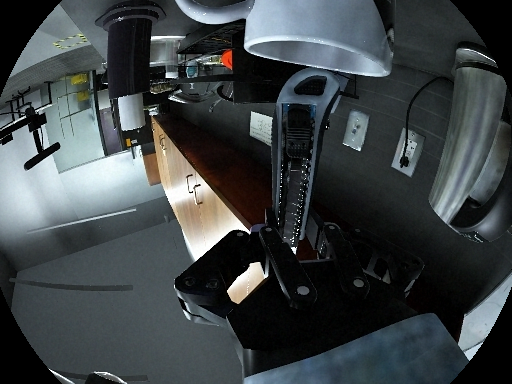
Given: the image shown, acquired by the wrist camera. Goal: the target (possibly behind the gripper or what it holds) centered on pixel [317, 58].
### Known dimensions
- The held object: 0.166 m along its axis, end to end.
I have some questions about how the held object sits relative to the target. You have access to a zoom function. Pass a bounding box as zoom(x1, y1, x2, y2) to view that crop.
zoom(220, 0, 480, 260)
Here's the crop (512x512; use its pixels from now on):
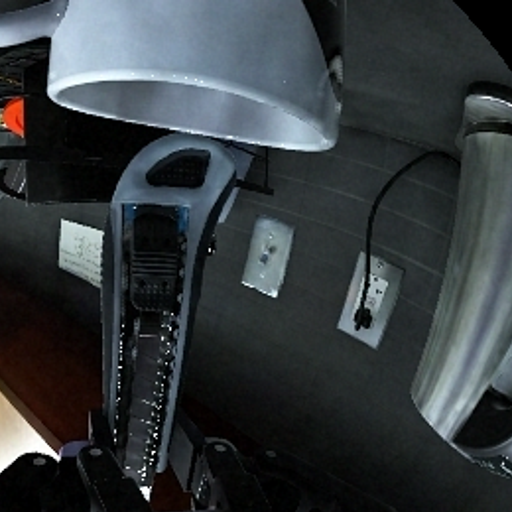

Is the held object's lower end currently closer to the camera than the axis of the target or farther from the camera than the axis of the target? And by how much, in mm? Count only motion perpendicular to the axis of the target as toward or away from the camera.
Can't tell exactly from this view: somewhere between 5.0 mm farther and 21.0 mm farther. A closer look or another angle would help.

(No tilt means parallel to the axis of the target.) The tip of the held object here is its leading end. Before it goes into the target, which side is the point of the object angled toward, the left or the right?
It's angled toward the left.

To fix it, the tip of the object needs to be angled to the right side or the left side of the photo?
It needs to be angled to the right side.
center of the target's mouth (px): (191, 114)
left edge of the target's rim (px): (64, 103)
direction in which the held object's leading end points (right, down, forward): [-0.01, -0.86, -0.51]
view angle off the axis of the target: 80°
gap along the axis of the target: 5.2 mm
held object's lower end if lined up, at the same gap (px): (190, 130)
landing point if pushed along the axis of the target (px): (190, 119)
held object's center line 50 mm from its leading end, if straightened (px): (168, 271)
